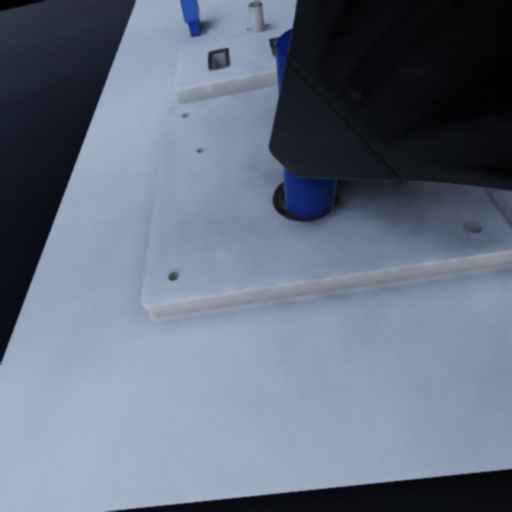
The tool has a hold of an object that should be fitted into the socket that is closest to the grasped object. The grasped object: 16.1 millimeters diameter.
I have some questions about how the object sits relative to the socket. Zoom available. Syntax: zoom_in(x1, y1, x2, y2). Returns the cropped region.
zoom_in(230, 150, 350, 270)
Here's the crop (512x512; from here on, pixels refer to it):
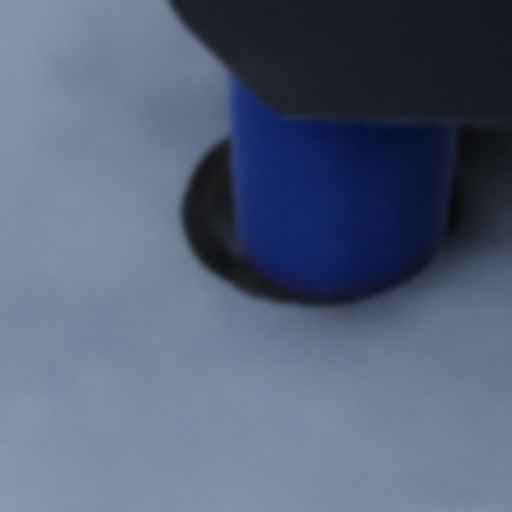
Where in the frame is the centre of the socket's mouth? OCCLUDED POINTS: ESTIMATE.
(318, 201)
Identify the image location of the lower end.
(340, 224)
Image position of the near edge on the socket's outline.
(321, 282)
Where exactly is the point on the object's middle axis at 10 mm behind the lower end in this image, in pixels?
(342, 128)
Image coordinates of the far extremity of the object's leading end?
(337, 150)
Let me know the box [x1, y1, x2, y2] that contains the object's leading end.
[236, 151, 445, 303]
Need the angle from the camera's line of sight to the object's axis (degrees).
43
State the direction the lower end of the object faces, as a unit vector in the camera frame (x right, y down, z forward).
[0.12, 0.56, 0.82]
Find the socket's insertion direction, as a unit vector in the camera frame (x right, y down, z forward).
[0.15, 0.57, 0.81]
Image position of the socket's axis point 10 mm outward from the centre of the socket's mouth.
(314, 105)
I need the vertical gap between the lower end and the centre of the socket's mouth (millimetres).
1.4
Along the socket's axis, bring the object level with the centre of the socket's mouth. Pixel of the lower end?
(340, 236)
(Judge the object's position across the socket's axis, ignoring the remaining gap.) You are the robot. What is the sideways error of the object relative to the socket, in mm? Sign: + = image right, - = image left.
+1.6 mm
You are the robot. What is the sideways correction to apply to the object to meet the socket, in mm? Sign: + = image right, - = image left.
-1.6 mm
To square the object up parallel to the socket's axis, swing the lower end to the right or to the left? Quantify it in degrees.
2° right
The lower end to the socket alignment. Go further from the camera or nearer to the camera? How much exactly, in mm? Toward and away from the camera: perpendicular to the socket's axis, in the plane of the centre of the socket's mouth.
4.0 mm further
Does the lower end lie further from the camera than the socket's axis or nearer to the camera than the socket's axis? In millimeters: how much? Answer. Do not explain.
4.0 mm nearer
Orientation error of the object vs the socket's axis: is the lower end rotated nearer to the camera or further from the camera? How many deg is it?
1° further
